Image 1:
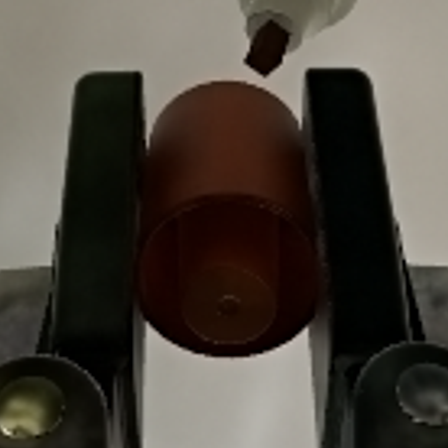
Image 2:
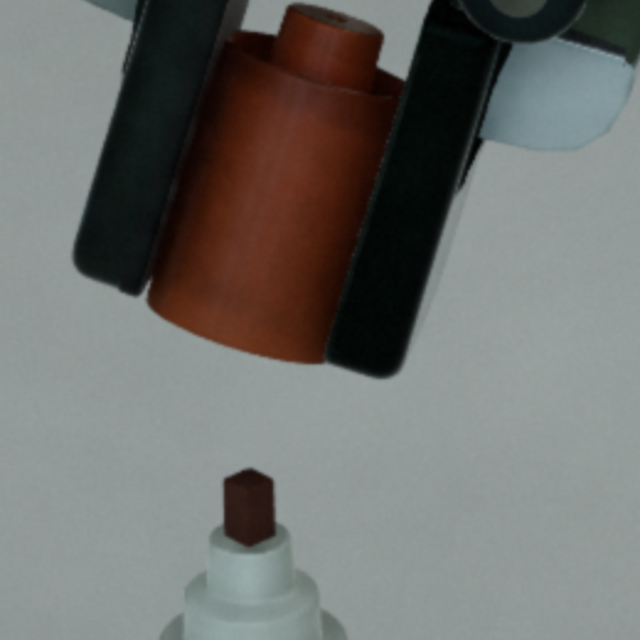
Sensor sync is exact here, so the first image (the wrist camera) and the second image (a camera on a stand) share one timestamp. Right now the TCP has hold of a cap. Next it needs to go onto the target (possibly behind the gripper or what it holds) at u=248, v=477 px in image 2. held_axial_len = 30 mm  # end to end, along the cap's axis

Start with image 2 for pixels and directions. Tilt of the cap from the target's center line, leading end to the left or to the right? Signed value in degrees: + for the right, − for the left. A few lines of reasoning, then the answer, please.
Leading end at [239, 330]
30 mm back along its center line: [336, 20]
If it were straight, that would be at [231, 29]
The difference has a component of 105.8 px to the right
At about 11.11 px/mm, that's 105.8 / 11.11 = 9.5 mm
Its rear end leans asin(9.5 / 30) = 18° that way, so its leading end points to the left
Final answer: -18
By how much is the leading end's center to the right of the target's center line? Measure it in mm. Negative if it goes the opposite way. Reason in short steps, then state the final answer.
Leading end at [239, 330], target at [248, 477]
Gap along the axis ≈ 15.1 mm
Pushed straight on, it lands at [243, 477]
Its miss has a component of 4.5 px to the left
Scale that way ≈ 10.79 px/mm
Offset = 4.5 / 10.79 = 0.4 mm
Final answer: -0.4
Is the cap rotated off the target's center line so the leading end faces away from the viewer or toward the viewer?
Toward
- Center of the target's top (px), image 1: [261, 64]
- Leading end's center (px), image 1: [226, 148]
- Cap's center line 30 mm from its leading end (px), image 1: [228, 305]
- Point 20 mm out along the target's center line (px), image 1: [218, 179]
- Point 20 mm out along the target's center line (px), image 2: [242, 283]
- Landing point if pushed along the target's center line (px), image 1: [258, 63]
